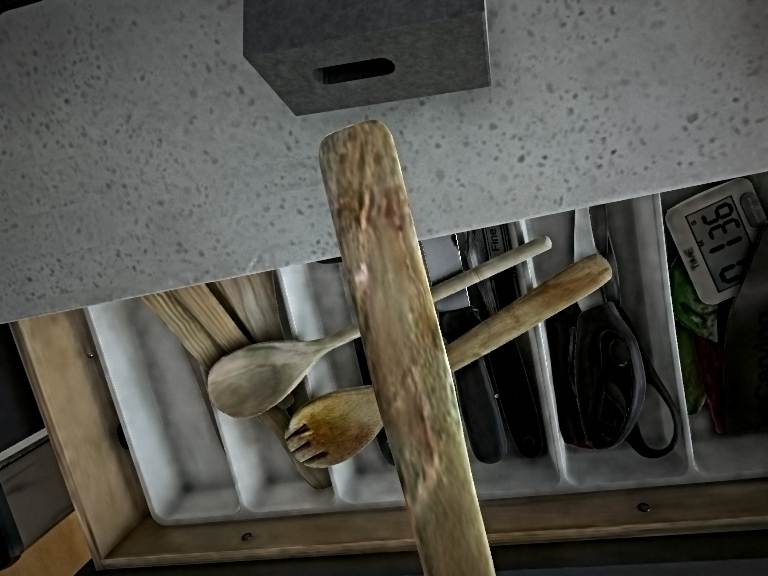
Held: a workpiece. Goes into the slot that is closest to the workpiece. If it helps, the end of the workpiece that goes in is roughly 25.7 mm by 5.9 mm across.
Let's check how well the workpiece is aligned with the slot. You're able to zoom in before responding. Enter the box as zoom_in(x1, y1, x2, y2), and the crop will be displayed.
zoom_in(90, 0, 560, 470)
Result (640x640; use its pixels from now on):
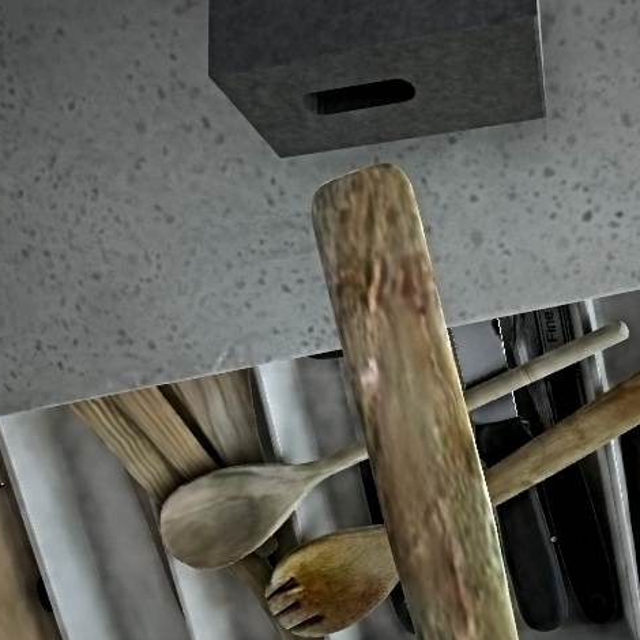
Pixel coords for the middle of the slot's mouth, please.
[358, 97]
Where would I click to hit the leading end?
[353, 172]
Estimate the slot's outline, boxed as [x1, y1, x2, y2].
[301, 79, 415, 114]
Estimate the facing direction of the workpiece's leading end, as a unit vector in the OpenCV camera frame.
[-0.24, -0.96, 0.14]
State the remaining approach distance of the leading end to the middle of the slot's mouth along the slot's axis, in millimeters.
31 mm
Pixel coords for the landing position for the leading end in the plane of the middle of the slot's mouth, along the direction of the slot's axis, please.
[350, 54]
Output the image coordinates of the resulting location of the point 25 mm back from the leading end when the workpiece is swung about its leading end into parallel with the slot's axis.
[355, 272]
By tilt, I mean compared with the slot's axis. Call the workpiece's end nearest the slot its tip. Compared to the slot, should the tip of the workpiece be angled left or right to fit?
Right.
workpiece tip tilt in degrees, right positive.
-12.2
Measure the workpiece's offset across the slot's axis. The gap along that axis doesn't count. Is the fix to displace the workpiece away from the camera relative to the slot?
Yes
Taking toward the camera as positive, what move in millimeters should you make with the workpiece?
-19 mm
